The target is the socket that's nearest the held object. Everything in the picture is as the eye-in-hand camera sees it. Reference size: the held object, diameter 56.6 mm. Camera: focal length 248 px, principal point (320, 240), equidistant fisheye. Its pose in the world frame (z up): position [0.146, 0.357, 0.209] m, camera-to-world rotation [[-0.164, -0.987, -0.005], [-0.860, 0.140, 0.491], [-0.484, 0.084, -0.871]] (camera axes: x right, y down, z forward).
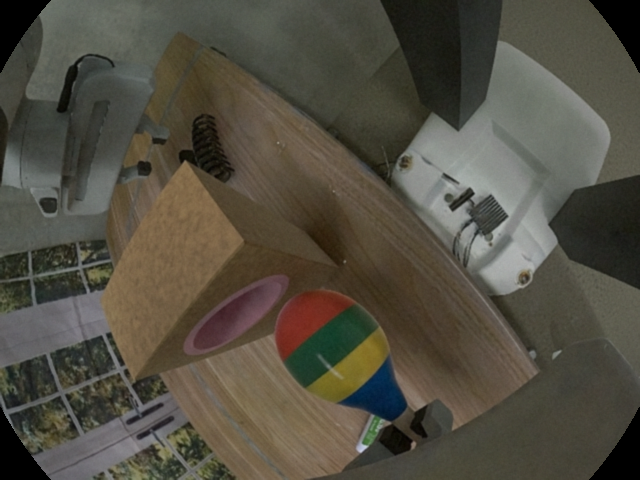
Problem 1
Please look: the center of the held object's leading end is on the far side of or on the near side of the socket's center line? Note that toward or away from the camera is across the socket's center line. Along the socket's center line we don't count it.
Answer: Far side
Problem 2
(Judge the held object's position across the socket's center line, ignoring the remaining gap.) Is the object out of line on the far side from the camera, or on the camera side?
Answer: On the far side from the camera, 8.7 mm.
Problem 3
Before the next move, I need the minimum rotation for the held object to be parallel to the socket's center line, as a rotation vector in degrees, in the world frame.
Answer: [2, -3, -3]
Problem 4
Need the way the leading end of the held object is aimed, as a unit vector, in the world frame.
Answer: [0.75, 0.66, -0.06]
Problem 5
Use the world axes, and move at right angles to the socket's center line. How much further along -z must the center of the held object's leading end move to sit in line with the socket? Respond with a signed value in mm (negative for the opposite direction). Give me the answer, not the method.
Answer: -27.5
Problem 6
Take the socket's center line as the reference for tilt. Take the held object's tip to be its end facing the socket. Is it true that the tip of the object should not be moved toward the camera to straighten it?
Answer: No
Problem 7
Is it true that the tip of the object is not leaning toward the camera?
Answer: Yes
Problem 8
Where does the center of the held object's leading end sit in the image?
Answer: (291, 300)
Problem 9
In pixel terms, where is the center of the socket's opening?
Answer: (239, 318)
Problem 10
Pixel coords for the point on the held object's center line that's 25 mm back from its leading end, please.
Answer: (318, 331)
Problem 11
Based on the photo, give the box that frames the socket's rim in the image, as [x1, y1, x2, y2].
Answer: [193, 282, 281, 349]
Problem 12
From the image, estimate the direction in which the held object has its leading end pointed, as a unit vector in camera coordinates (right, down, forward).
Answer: [-0.66, -0.65, 0.37]
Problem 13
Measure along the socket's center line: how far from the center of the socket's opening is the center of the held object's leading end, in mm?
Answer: 8.6 mm
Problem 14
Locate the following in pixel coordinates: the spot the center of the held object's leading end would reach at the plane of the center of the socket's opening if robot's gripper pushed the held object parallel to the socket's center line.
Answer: (282, 290)
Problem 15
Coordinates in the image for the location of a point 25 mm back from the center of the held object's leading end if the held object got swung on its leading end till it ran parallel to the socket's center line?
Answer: (318, 332)
